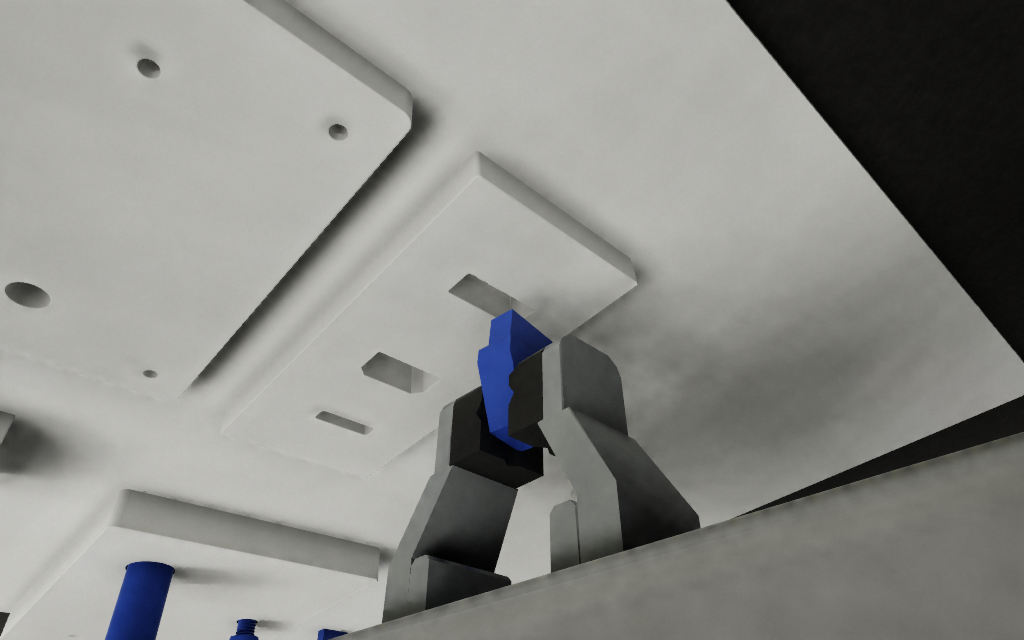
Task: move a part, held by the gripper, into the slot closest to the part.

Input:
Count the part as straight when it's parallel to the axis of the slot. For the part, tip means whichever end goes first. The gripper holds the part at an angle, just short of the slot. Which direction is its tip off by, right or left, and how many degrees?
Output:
Right, 8 degrees
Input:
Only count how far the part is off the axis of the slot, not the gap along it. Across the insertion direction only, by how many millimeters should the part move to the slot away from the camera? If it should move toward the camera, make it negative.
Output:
-1.0 mm
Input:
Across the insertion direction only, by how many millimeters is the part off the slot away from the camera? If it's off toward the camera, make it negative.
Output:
+1.0 mm
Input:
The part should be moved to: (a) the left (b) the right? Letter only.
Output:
a
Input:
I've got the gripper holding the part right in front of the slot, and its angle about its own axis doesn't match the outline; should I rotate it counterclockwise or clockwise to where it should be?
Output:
Rotate it 7° counterclockwise.
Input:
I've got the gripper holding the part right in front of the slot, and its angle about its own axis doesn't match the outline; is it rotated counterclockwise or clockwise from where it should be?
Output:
It's rotated 7° clockwise from where it should be.
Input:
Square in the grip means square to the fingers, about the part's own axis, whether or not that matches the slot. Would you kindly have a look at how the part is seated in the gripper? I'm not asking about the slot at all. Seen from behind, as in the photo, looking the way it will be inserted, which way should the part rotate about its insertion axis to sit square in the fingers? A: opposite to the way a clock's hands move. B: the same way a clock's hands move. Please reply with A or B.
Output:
A
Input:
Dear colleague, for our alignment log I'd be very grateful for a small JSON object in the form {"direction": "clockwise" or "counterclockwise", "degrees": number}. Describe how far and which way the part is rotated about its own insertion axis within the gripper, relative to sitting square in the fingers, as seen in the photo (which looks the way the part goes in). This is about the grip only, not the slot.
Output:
{"direction": "clockwise", "degrees": 6}
